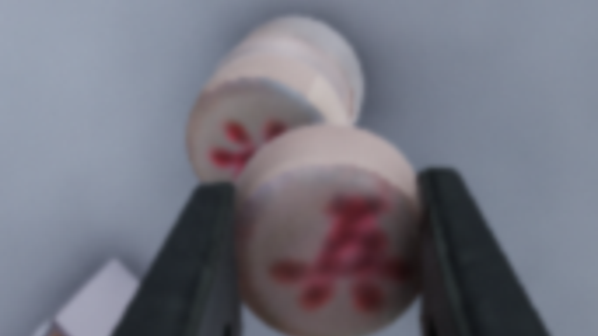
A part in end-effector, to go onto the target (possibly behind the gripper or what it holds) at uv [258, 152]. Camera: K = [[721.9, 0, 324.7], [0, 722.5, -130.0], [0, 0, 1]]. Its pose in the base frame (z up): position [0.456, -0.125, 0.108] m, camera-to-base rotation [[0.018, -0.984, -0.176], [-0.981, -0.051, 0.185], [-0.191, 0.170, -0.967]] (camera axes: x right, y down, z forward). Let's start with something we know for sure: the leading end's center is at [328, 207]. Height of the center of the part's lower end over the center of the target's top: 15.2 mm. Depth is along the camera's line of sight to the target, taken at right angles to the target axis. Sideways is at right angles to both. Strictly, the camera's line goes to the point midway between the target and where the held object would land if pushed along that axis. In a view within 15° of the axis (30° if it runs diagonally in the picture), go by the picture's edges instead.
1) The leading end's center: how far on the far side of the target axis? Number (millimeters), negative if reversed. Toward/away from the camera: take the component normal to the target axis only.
-7.4
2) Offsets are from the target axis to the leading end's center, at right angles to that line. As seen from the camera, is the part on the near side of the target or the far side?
near
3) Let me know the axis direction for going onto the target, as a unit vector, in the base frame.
[0.00, 0.00, -1.00]
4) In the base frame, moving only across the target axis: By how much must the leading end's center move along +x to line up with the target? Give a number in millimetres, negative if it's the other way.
-2.8
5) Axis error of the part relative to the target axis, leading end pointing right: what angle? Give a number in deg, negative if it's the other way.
-11
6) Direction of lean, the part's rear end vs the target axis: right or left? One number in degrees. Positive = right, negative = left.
11
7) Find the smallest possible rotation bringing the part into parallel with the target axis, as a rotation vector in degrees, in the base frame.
[-11, 0, 0]
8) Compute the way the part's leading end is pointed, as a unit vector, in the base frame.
[0.00, 0.19, -0.98]
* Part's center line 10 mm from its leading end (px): [328, 258]
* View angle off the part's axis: 35 degrees
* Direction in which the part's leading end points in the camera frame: [0.00, -0.18, 0.98]
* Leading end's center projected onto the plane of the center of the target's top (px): [346, 146]
